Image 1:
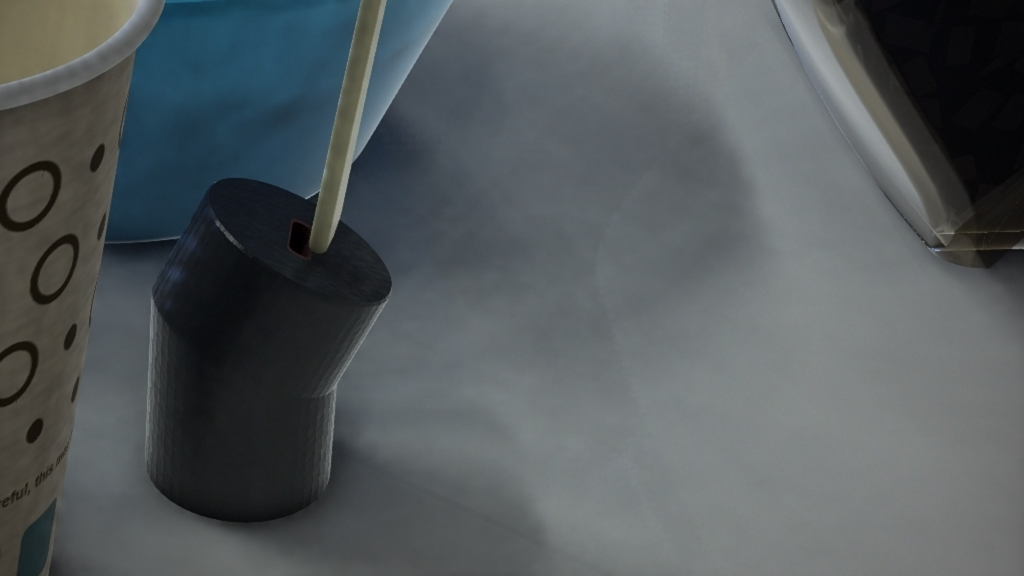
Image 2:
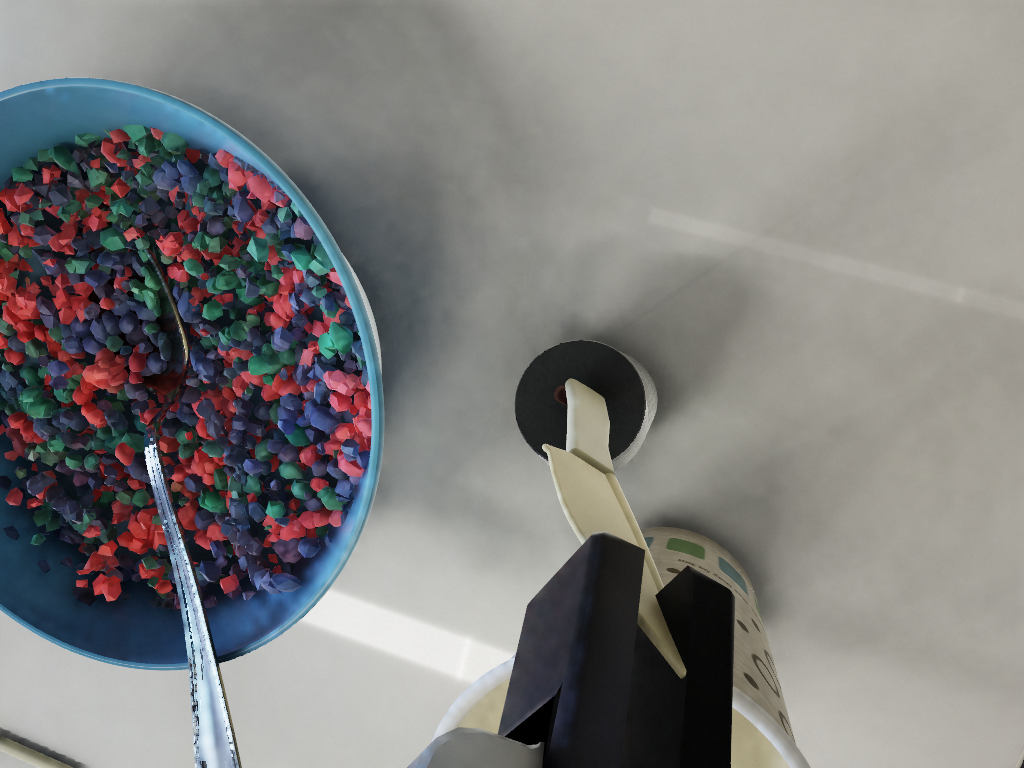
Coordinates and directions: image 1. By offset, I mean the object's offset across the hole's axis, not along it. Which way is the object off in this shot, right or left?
It's off to the right.
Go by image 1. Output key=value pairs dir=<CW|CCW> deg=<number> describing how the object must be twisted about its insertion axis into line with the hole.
dir=CCW deg=6
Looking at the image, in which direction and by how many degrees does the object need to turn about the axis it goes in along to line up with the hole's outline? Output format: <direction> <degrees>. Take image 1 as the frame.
counterclockwise 6
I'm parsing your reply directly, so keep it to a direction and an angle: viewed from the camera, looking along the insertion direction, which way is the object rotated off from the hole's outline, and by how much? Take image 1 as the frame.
clockwise 6°
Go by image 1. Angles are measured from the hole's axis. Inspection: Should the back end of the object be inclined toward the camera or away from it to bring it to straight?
The back end should be inclined 22° away from the camera.
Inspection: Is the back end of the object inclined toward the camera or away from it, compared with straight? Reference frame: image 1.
The back end is inclined 22° toward the camera.
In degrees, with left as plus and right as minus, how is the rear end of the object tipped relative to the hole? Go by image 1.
+14°
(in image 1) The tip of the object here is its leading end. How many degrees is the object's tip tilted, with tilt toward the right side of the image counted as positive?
14°
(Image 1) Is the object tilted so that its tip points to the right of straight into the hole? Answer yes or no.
yes
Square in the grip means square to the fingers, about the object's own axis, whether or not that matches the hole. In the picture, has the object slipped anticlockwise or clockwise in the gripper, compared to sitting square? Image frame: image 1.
clockwise
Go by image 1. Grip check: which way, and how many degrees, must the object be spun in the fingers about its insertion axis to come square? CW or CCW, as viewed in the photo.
CCW 5°
